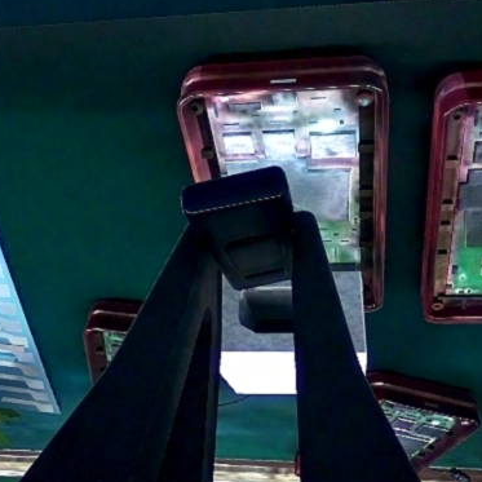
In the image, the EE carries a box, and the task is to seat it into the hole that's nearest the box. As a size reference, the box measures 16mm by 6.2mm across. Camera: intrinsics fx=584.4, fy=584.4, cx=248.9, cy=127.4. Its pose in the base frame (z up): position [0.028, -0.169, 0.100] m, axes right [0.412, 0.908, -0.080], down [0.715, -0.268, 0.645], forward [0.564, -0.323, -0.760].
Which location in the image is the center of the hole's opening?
[281, 309]

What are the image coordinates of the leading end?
[267, 273]

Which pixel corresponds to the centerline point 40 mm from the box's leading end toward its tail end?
[238, 203]

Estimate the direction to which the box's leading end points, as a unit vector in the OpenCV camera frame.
[0.14, 0.48, 0.86]

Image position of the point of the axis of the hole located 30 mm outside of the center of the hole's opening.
[265, 263]

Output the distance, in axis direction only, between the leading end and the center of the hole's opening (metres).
0.0235 m

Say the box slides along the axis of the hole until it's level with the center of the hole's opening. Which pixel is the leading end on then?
[279, 308]

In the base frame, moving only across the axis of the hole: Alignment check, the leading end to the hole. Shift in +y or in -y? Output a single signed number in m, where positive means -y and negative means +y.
-0.0004

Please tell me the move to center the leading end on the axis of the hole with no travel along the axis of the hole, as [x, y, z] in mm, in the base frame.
[0.2, 0.4, 0.2]

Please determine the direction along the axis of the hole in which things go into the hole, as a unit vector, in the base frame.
[0.92, -0.28, -0.26]

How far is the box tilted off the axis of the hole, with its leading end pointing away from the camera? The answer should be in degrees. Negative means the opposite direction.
+5

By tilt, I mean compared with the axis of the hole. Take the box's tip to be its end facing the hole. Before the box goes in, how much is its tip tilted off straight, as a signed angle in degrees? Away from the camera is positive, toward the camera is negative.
+5°

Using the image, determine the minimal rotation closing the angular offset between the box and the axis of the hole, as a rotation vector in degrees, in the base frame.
[-1, -5, 1]

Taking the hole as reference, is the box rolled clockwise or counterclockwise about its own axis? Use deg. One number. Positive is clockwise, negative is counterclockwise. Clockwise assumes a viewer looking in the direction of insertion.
-11

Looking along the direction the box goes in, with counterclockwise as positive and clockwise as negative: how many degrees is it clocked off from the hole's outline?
11°

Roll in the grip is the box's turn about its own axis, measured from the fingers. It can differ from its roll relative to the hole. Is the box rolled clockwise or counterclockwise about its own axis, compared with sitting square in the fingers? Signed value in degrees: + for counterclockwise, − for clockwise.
+11

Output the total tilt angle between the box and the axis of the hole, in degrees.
6°
